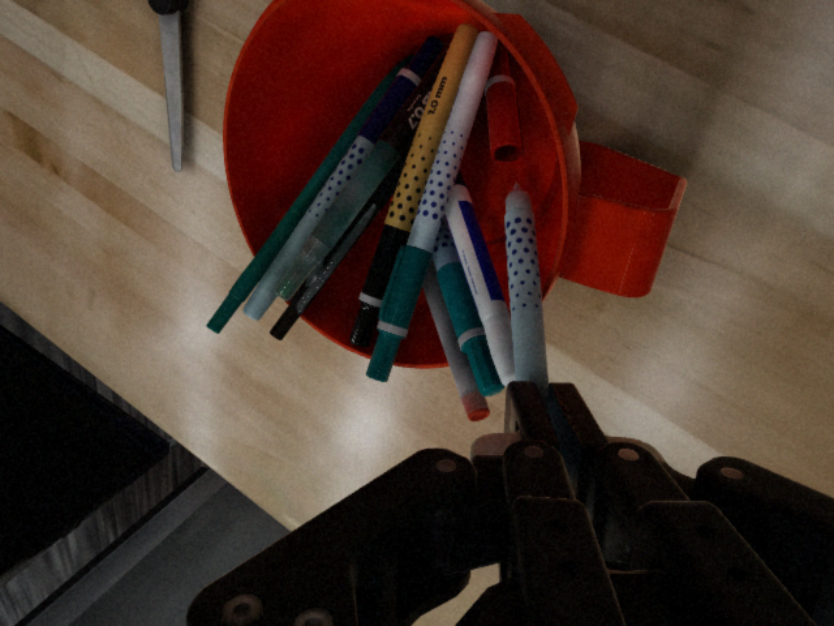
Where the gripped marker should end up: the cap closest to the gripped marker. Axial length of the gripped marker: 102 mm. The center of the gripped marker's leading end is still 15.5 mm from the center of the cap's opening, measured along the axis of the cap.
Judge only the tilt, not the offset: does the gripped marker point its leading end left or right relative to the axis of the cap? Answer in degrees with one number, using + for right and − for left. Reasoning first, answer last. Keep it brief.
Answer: Leading end at [516, 182]
50 mm back along its center line: [526, 306]
If it were straight, that would be at [530, 310]
The difference has a component of 3.5 px left
At about 3.24 px/mm, that's 3.5 / 3.24 = 1.1 mm
Its back end leans asin(1.1 / 50) = 1° that way, so its leading end points right
So: +1

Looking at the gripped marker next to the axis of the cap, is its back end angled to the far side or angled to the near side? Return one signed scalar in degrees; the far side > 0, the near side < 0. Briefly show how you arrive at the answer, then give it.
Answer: If it were straight, the gripped marker would be seen about 53° from end-on
It's seen about 49° from end-on
Its back end leans 53 - 49 = 4° to the near side, so its leading end points to the far side
So: -4

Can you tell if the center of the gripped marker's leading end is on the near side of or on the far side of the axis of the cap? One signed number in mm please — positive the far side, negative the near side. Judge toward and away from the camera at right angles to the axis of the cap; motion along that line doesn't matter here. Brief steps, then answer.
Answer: Leading end at [516, 182], cap at [507, 153]
Gap along the axis ≈ 15.5 mm
Pushed straight in, it lands at [513, 148]
Its miss has a component of 4.6 px to the near side
Scale that way ≈ 1.82 px/mm
Offset = 4.6 / 1.82 = 2.5 mm
So: -2.5

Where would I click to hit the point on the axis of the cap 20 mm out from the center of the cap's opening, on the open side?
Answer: [511, 198]

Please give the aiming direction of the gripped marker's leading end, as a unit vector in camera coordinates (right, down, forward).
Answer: [0.02, -0.88, 0.48]
